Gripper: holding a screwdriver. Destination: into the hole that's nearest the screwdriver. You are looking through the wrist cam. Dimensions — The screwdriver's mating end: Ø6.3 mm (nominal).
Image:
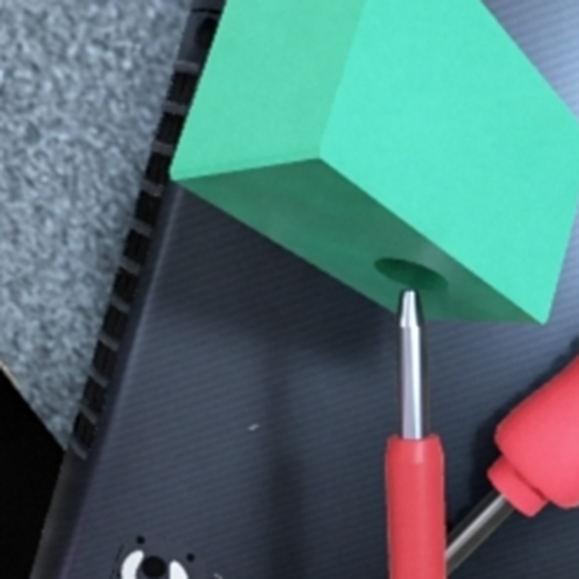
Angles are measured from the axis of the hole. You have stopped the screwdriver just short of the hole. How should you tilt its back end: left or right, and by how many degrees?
Left, 18°

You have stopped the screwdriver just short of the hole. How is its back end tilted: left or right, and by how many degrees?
Right, 18°

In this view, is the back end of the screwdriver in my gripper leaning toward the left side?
No

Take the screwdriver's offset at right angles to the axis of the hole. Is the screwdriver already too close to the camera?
No

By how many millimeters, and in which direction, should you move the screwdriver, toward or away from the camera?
3.5 mm toward the camera

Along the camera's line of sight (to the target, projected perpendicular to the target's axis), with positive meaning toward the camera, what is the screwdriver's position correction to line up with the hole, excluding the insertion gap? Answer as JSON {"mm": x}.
{"mm": 3.5}

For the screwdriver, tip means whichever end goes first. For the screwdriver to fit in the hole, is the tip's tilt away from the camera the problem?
No

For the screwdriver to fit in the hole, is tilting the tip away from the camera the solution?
Yes
